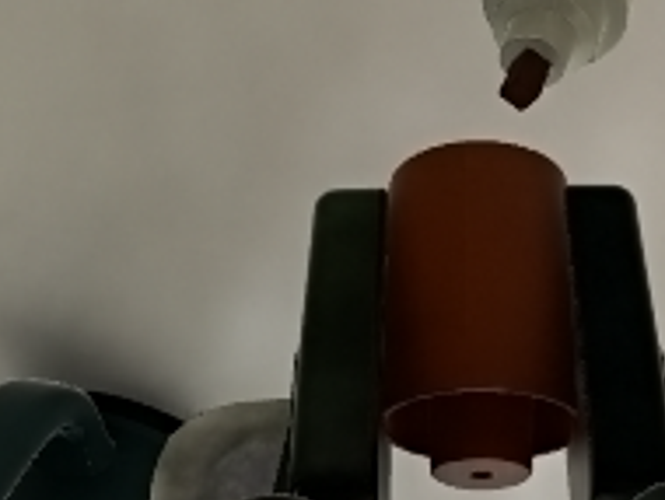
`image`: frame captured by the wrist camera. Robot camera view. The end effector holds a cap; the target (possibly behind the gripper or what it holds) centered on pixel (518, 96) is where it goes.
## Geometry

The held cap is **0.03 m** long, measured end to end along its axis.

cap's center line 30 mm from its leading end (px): [481, 473]
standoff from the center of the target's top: 15 mm
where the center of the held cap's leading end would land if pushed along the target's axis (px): [514, 95]

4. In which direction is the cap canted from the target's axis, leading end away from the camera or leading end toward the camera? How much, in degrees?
toward, 12.8°

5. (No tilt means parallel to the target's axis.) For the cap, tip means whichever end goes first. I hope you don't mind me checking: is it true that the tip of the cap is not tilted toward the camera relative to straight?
No

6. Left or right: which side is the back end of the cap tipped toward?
Right
